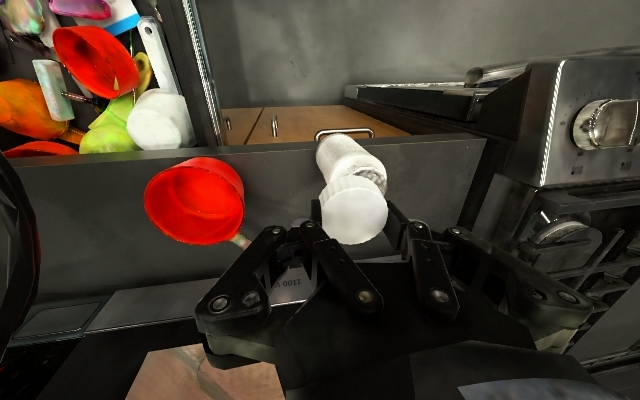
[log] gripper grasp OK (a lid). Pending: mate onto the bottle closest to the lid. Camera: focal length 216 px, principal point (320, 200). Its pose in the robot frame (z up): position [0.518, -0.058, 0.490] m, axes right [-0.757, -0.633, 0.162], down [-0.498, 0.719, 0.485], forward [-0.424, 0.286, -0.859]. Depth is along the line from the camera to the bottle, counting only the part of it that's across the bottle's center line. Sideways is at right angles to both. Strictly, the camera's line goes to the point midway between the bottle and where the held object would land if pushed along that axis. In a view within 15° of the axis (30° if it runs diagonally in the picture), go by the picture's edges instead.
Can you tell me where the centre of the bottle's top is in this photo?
(364, 190)
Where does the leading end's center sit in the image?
(349, 204)
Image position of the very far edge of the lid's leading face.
(364, 226)
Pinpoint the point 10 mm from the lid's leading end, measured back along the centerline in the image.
(351, 211)
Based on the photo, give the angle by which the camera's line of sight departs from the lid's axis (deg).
33.8
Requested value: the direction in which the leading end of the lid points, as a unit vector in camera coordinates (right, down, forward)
[-0.05, -0.51, 0.86]
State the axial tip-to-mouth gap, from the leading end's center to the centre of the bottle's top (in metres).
0.0118
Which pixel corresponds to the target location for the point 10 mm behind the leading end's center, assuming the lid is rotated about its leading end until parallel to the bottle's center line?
(353, 211)
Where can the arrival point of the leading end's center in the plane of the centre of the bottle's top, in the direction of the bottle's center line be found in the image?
(345, 197)
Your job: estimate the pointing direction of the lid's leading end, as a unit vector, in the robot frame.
[-0.07, -0.09, -0.99]
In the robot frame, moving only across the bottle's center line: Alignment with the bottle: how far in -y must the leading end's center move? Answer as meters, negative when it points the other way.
0.0141
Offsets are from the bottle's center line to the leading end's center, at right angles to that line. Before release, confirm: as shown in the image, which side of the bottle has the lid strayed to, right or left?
Left
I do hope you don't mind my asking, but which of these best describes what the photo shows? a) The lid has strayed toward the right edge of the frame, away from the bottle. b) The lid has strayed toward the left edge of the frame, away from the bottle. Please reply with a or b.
b
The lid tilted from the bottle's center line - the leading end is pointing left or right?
right
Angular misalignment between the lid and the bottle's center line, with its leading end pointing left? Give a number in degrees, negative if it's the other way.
-5.9
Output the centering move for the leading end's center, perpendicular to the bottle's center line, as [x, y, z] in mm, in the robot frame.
[-8.5, -14.1, 0.0]
